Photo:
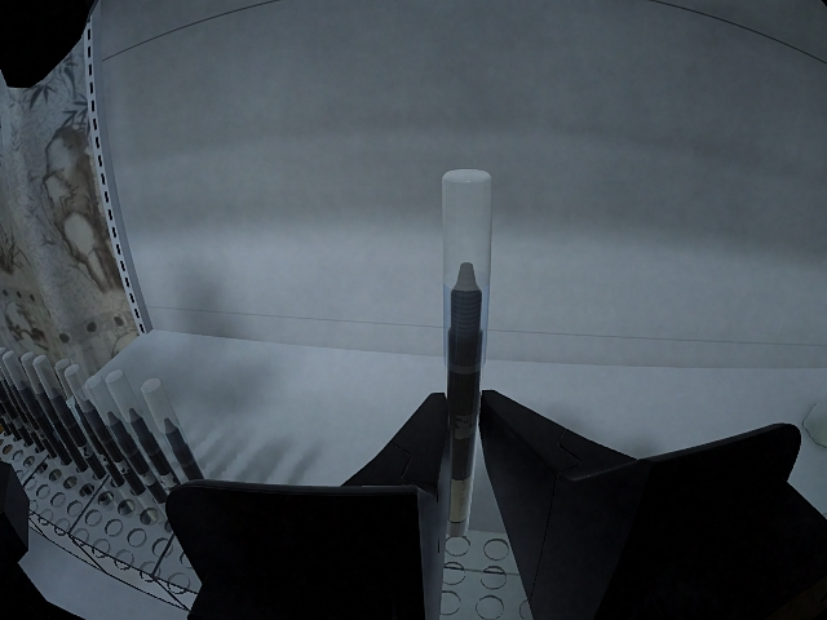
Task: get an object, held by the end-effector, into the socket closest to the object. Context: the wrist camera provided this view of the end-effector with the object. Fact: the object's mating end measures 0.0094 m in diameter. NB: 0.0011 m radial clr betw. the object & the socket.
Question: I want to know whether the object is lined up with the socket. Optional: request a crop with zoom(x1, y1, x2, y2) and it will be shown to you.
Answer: zoom(400, 460, 560, 620)
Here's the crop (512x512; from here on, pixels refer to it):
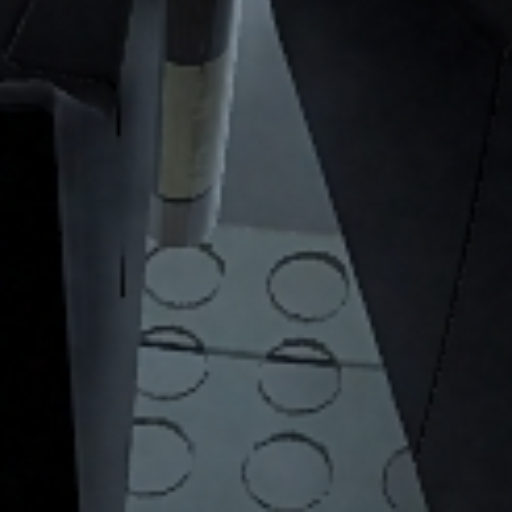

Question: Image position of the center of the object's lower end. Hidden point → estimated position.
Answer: (177, 219)

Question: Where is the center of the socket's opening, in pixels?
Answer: (166, 360)

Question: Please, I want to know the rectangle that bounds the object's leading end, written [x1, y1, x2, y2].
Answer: [138, 186, 216, 252]

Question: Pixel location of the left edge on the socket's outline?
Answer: (124, 357)

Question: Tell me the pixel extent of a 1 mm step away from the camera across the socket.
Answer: 6.0

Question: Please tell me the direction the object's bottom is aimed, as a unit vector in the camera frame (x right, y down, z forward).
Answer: [0.05, 0.85, 0.52]

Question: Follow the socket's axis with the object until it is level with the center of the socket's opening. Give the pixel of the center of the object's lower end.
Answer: (167, 336)

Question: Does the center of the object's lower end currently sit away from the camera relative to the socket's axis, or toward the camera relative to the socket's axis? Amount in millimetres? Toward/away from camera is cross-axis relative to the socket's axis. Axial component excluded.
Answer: away, 4.1 mm

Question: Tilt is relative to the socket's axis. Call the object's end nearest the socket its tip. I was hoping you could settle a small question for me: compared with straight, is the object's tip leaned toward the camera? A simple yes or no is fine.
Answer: No

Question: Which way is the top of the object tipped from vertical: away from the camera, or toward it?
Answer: toward
